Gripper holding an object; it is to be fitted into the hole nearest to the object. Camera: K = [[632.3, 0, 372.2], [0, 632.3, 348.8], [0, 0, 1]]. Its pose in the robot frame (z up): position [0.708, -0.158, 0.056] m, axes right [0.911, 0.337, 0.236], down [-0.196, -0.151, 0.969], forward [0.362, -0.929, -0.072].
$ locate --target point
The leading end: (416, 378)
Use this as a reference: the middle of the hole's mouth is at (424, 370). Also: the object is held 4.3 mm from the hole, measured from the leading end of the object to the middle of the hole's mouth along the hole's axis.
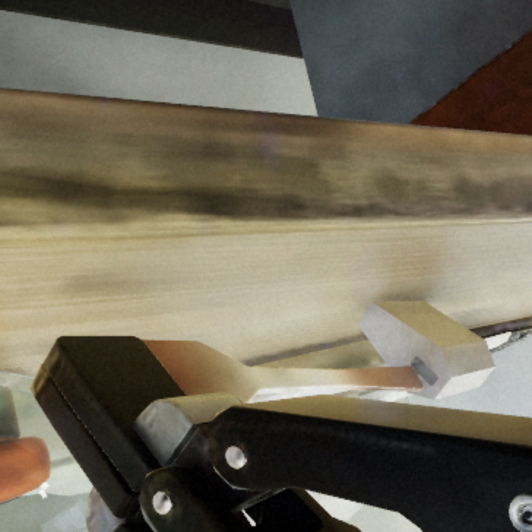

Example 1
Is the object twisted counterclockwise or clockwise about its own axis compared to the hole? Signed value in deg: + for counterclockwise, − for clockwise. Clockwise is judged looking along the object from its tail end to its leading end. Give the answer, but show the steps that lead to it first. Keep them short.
Across its leading end, its midline runs from (410, 367) to (422, 389)
Matched to the hole, that would run from (407, 370) to (425, 387)
So it's rolled about 14° clockwise
Answer: -14
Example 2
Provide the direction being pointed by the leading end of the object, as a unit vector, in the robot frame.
[0.77, -0.64, 0.09]
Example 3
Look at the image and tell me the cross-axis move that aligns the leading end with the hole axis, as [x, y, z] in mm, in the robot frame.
[1.2, 1.7, -2.4]
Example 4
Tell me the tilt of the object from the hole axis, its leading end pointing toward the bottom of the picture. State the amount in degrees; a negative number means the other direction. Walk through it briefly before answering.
Leading end at (416, 378)
50 mm back along its center line: (353, 379)
If it were straight, that would be at (347, 394)
The difference has a component of 13.3 px toward the top of the picture
At about 2.83 px/mm, that's 13.3 / 2.83 = 4.7 mm
Its tail end leans asin(4.7 / 50) = 5° that way, so its leading end points toward the bottom of the picture
Answer: 5
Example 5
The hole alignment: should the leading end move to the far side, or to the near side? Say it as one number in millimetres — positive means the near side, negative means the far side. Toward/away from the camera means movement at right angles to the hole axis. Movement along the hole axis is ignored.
2.0
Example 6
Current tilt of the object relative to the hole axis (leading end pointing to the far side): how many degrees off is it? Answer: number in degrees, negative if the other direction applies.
4
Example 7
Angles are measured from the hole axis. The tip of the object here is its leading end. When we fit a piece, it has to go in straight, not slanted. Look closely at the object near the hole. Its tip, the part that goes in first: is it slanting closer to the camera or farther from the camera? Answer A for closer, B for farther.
B
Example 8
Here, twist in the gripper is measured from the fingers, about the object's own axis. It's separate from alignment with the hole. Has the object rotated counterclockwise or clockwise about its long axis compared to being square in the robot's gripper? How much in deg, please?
clockwise, 13°
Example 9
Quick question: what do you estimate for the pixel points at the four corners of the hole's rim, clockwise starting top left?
(416, 354), (439, 377), (432, 387), (409, 364)
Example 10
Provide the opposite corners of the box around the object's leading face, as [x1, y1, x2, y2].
[407, 365, 425, 391]
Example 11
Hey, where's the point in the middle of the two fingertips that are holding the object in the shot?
(84, 360)
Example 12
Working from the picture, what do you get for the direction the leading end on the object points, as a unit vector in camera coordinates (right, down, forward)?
[0.50, 0.04, 0.86]
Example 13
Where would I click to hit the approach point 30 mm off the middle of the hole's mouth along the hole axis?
(386, 378)
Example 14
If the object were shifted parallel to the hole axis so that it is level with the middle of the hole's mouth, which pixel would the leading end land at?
(421, 377)
